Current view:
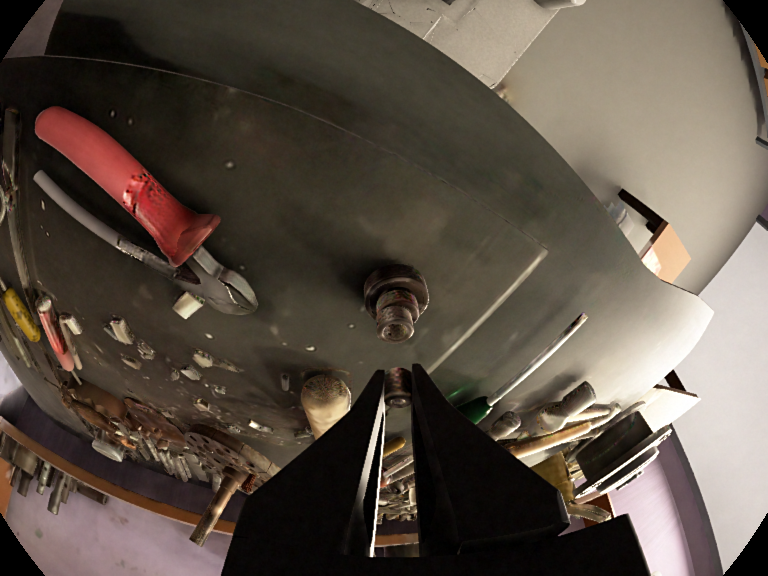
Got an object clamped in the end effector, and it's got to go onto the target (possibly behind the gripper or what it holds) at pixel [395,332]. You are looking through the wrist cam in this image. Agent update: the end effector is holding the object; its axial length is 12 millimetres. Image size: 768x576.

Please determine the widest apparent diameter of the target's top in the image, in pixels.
37
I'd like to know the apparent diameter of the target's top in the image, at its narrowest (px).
24
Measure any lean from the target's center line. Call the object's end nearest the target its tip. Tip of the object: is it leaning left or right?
Right.
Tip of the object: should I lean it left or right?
Left.
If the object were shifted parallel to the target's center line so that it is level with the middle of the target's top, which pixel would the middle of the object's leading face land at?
(393,335)
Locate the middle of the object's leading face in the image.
(398,374)
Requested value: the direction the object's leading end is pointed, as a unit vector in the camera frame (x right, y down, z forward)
[0.02, -0.66, 0.75]
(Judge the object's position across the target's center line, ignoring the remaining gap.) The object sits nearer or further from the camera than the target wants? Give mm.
Further, 1.8 mm.
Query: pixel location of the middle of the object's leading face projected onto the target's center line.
(400,371)
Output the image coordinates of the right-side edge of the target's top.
(414,330)
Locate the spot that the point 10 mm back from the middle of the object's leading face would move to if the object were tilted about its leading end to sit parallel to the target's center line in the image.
(400,396)
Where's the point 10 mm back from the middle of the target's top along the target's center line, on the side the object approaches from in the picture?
(397,351)
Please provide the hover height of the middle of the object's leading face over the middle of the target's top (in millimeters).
19.9
